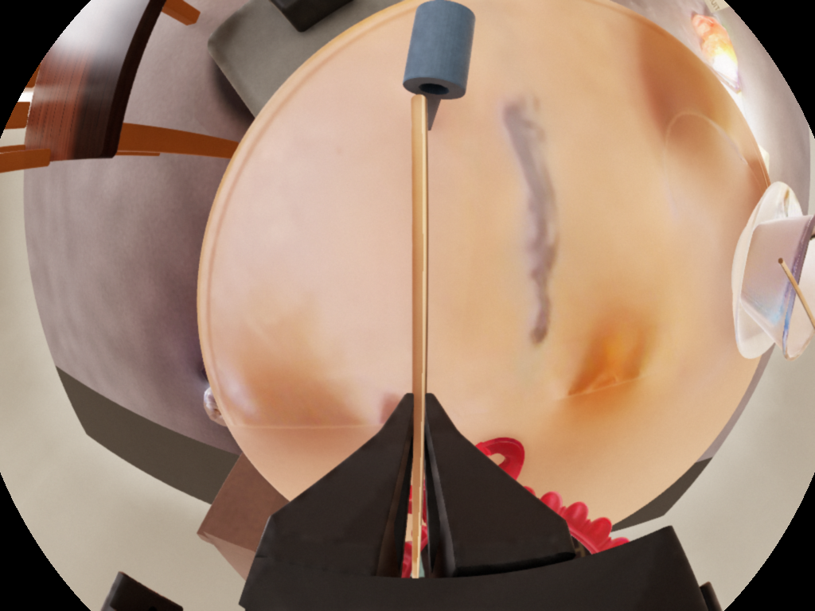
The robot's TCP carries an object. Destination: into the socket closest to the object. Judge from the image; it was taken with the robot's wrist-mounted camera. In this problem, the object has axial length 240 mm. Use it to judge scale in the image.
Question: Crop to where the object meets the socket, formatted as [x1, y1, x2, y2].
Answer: [370, 60, 470, 160]
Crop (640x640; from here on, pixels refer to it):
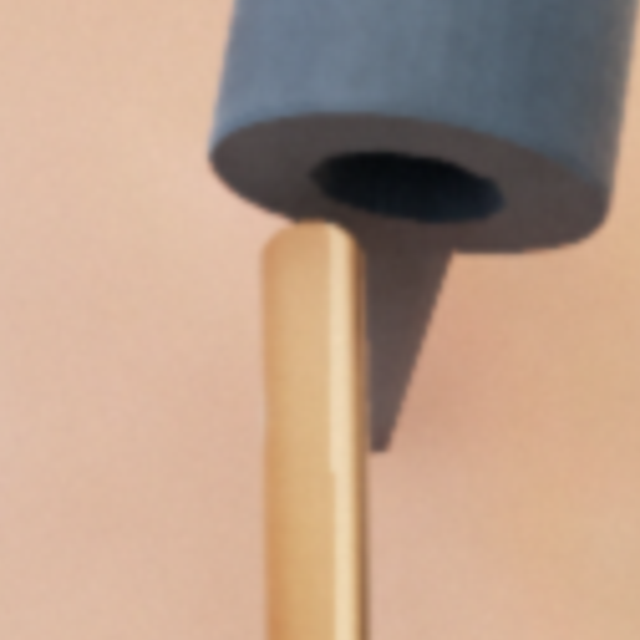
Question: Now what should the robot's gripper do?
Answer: Tilt the object's back end 8.4° left and 11.0° away from the camera, pivoting on its leading end. Move the object 4.6 mm right and 6.2 mm towards the camera. Then slide it straight in.
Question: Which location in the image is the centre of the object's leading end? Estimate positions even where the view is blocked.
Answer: (311, 240)
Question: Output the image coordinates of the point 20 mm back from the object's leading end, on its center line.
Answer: (315, 556)
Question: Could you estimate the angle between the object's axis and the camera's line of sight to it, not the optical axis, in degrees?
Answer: 60.4°
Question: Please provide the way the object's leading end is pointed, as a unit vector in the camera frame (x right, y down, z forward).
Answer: [0.00, -0.99, -0.17]
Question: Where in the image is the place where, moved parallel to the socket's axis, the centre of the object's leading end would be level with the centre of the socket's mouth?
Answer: (315, 211)
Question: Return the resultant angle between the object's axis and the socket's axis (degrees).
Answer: 13.8°
